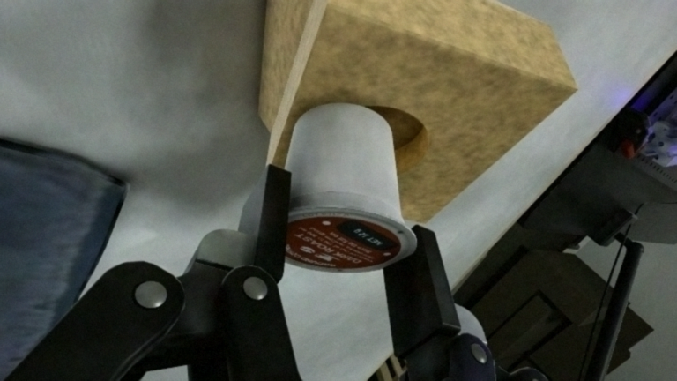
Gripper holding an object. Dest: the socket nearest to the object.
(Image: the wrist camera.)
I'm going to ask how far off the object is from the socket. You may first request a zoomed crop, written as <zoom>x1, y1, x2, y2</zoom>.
<zoom>220, 0, 490, 270</zoom>
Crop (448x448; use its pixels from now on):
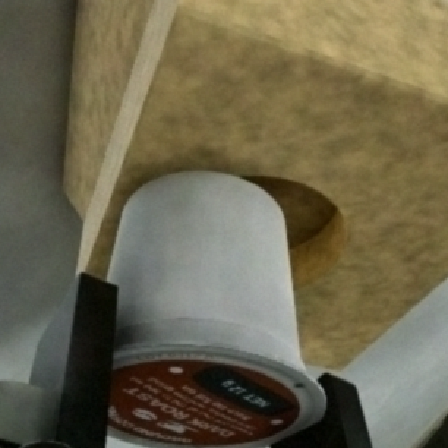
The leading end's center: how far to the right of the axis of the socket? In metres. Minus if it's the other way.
-0.0112
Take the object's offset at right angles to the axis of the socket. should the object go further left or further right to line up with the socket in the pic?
further right
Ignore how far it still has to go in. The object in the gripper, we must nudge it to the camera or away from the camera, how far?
Away from the camera, 8.5 mm.
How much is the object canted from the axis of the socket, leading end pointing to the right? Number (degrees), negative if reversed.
2
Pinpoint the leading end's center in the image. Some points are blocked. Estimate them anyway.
[203, 225]
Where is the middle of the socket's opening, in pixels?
[251, 244]
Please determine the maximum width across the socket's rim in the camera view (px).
189 px
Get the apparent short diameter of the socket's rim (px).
122 px
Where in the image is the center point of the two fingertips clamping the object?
[201, 354]
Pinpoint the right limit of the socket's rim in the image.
[346, 243]
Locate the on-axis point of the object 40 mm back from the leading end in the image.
[193, 386]
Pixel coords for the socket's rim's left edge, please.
[157, 244]
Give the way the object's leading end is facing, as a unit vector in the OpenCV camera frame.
[0.05, -0.85, 0.52]
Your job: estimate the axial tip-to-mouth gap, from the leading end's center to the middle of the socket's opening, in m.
0.0016 m
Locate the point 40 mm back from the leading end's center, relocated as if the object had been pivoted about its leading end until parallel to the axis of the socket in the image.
[198, 382]
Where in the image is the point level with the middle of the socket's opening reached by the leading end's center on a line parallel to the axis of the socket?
[203, 220]
